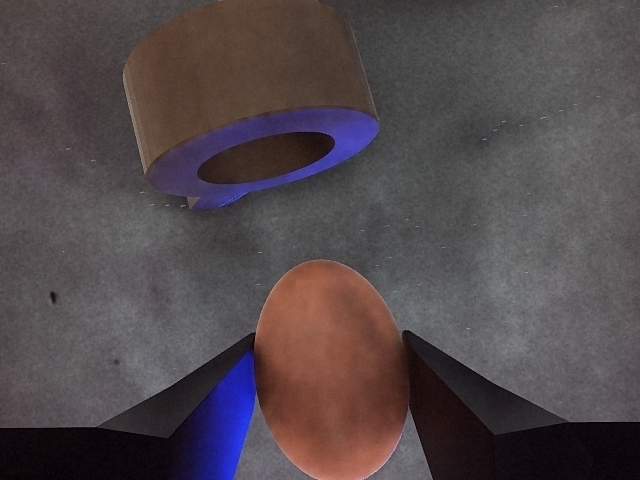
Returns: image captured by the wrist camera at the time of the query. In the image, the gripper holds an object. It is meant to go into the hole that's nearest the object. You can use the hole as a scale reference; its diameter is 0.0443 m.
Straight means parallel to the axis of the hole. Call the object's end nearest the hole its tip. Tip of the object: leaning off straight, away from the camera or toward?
Away
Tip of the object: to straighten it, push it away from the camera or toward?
Toward
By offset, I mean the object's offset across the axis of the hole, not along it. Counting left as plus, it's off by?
-5.6 mm
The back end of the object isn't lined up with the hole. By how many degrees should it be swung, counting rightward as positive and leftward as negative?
+5°
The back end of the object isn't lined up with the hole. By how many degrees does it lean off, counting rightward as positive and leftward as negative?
-5°
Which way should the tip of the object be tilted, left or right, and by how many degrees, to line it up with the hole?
Left, 5 degrees
